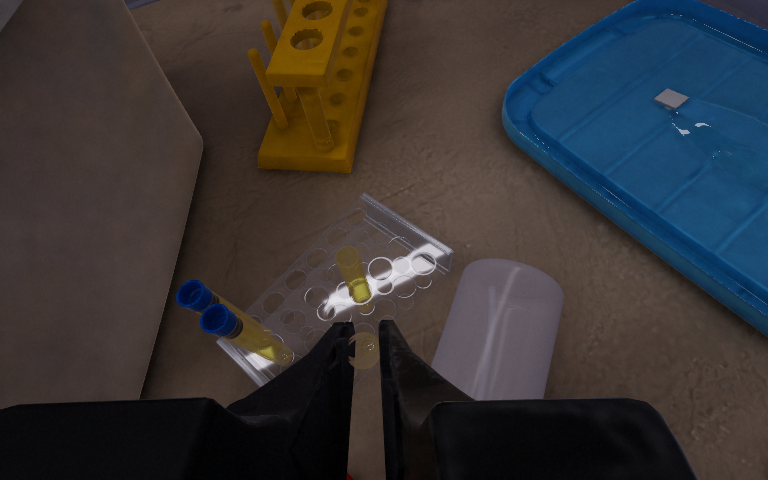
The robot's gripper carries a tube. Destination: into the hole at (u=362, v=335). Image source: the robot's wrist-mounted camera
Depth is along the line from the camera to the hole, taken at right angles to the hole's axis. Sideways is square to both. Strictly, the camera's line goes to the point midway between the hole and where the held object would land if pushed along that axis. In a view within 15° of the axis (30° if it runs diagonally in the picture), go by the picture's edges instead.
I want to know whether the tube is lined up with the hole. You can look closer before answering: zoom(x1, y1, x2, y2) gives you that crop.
zoom(320, 290, 440, 410)
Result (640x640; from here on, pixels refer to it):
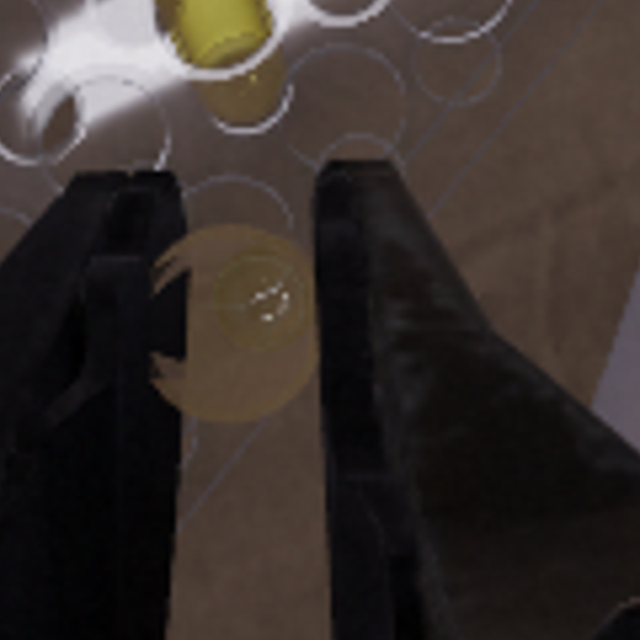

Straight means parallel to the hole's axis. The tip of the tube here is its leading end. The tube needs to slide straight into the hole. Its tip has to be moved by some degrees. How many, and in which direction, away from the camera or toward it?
16 degrees, toward the camera.

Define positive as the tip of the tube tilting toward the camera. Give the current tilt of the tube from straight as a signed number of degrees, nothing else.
-16

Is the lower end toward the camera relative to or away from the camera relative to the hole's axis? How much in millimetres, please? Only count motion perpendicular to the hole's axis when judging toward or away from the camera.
10.1 mm toward

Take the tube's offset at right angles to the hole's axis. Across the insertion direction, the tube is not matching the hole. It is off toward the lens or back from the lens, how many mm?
Toward the lens, 10.1 mm.

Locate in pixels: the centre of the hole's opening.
x=227, y=241

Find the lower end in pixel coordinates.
x=266, y=296

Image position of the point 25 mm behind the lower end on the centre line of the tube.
x=257, y=302

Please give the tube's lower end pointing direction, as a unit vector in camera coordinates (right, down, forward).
[0.00, 0.24, 0.97]

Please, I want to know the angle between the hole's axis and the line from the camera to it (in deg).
17

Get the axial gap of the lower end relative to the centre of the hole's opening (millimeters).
11.1

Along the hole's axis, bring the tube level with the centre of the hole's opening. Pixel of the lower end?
x=279, y=322
